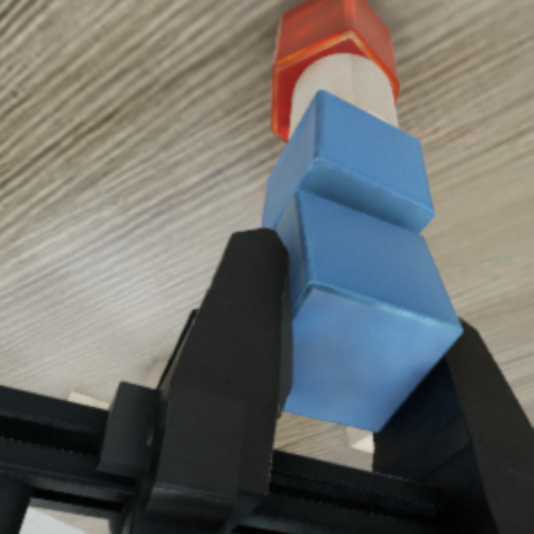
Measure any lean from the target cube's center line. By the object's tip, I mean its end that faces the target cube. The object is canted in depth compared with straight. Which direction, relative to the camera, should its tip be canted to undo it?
Toward the camera
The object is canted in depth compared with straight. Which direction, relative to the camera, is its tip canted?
Away from the camera
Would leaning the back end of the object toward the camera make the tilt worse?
Yes
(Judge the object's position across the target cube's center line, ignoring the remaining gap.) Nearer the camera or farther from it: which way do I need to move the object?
Nearer the camera.
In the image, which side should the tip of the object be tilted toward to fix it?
Right
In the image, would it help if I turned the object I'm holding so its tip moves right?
Yes
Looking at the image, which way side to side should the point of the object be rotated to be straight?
Right
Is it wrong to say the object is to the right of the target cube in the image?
Yes
